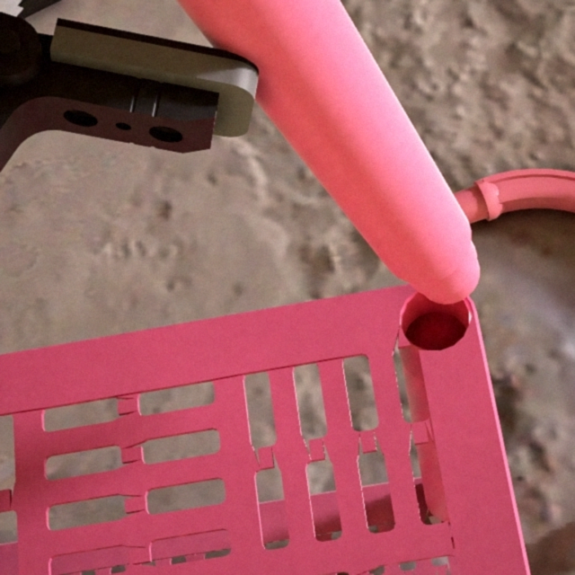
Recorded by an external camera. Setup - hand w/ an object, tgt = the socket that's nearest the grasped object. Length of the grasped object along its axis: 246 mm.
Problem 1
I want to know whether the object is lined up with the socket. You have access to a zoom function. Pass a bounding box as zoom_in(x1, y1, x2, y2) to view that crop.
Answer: zoom_in(305, 180, 575, 450)
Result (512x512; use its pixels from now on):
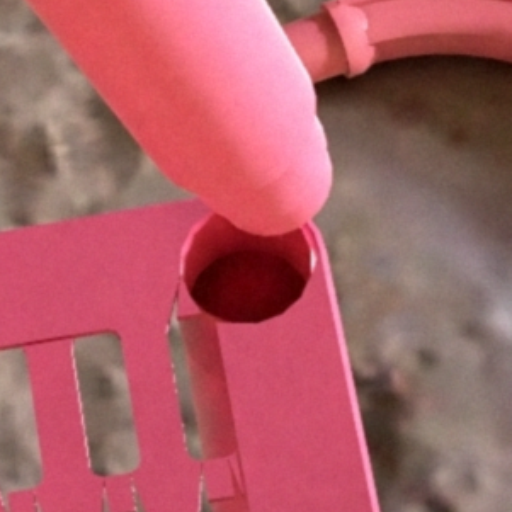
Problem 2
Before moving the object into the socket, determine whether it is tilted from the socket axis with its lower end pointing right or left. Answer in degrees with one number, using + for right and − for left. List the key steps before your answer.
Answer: Lower end at [272, 179]
50 mm back along its center line: [177, 40]
If it were straight, that would be at [264, 28]
The difference has a component of 87.5 px left
At about 7.71 px/mm, that's 87.5 / 7.71 = 11.3 mm
Its rear end leans asin(11.3 / 50) = 13° that way, so its lower end points right
Answer: 13
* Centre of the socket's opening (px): [245, 262]
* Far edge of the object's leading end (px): [268, 125]
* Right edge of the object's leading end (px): [332, 169]
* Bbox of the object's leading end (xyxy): [215, 124, 331, 235]
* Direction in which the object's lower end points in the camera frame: [0.36, 0.36, 0.86]
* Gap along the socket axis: 34.1 mm
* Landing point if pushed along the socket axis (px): [277, 261]
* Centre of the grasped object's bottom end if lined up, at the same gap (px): [238, 181]
